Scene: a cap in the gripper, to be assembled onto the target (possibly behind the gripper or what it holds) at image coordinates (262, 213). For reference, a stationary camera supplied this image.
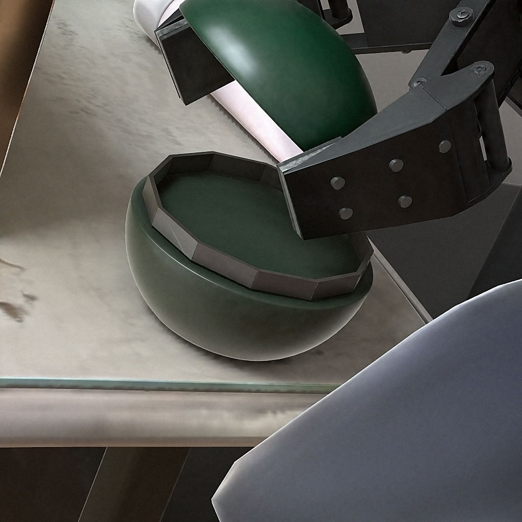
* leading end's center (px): [265, 102]
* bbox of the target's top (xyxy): [148, 151, 373, 281]
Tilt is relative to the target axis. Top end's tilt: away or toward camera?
away
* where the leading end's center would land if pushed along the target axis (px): [237, 175]
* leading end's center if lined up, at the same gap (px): [292, 137]
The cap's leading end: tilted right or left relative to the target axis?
left
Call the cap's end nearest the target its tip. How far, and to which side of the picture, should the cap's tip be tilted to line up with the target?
26° to the right
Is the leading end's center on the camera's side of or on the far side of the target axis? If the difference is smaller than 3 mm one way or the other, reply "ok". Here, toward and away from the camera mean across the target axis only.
far side
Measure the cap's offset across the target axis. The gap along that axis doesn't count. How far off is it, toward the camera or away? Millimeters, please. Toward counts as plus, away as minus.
-18 mm
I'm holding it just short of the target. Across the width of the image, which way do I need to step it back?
To the right.
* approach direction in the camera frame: [-0.34, 0.82, 0.46]
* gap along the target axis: 26 mm
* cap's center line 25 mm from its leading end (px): [328, 43]
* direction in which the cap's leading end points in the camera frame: [-0.73, 0.67, 0.14]
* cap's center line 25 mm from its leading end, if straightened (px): [295, 26]
